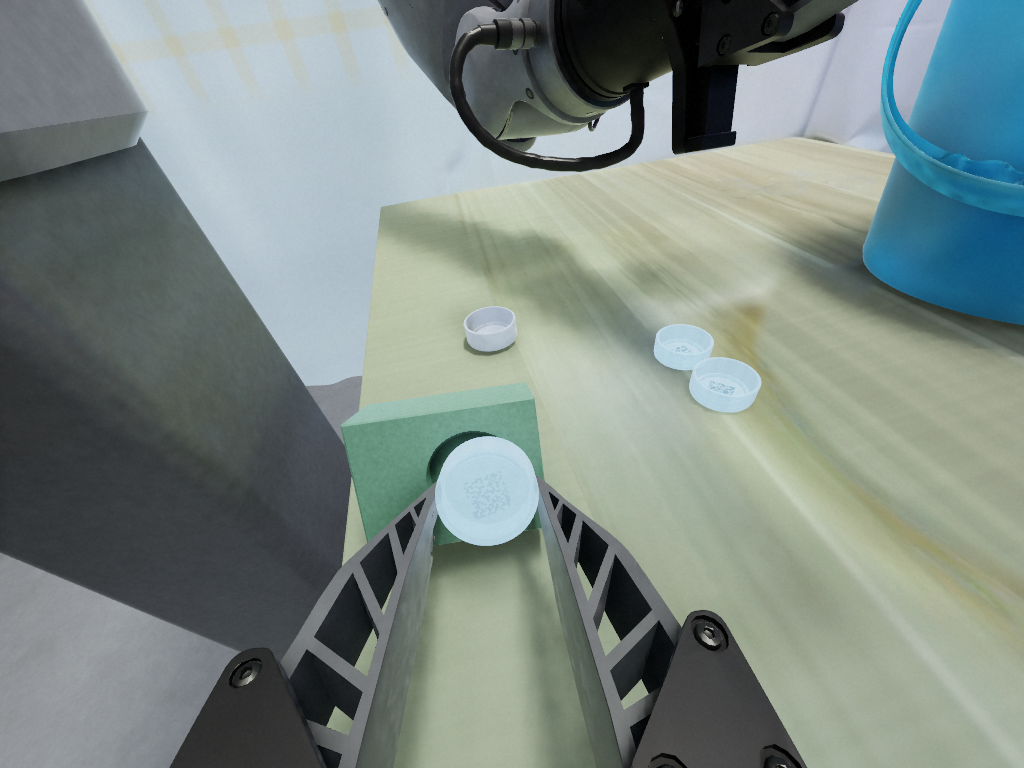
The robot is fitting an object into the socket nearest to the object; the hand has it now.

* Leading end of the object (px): (487, 482)
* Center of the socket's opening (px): (473, 476)
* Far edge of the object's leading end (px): (486, 528)
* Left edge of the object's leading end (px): (439, 482)
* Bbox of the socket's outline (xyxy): [426, 431, 520, 519]
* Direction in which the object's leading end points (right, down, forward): [-0.05, -0.12, 0.99]
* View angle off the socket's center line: 24°

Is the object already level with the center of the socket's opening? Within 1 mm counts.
No
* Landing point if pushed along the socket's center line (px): (487, 476)

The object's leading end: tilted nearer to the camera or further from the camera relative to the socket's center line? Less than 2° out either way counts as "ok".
Further

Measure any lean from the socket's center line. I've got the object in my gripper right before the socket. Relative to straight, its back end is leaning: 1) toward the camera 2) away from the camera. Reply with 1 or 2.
1
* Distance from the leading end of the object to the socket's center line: 4.9 mm
